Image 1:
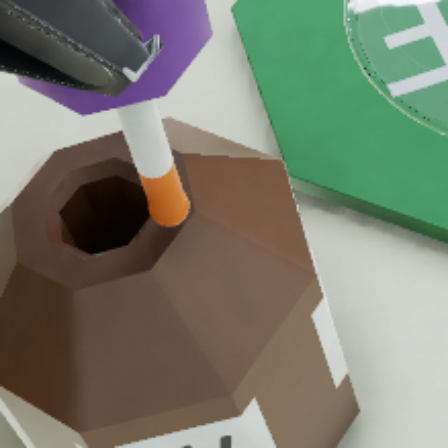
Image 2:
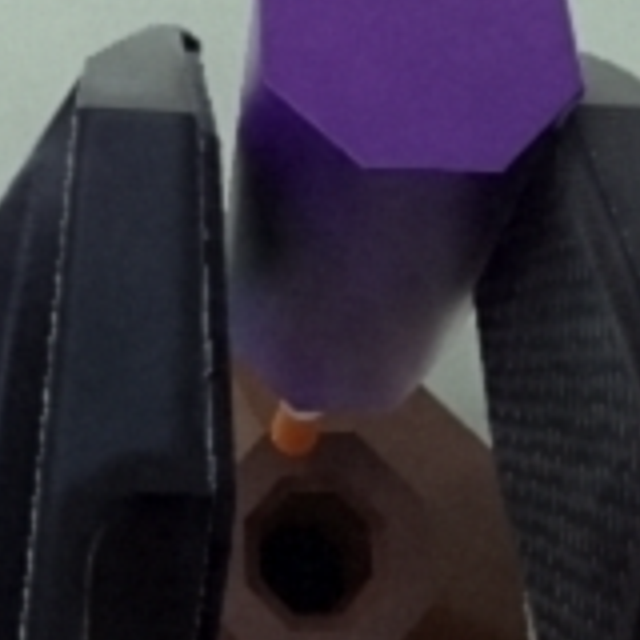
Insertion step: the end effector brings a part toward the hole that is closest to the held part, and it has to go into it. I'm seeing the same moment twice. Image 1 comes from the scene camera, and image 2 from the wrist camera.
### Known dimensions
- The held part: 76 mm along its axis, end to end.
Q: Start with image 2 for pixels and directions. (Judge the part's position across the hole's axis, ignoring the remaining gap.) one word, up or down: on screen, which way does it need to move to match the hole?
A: down
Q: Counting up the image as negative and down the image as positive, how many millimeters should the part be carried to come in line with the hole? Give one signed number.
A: +10 mm
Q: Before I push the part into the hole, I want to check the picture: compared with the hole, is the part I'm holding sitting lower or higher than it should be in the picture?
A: higher
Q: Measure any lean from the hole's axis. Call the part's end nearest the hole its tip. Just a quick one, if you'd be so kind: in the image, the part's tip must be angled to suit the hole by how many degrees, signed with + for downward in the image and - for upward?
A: -9°
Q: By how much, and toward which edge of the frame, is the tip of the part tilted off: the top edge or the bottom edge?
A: 9° toward the bottom edge
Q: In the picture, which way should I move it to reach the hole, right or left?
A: right
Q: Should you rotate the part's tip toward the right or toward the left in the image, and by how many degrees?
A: Toward the right, 3°
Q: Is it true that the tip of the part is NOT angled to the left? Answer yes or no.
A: no
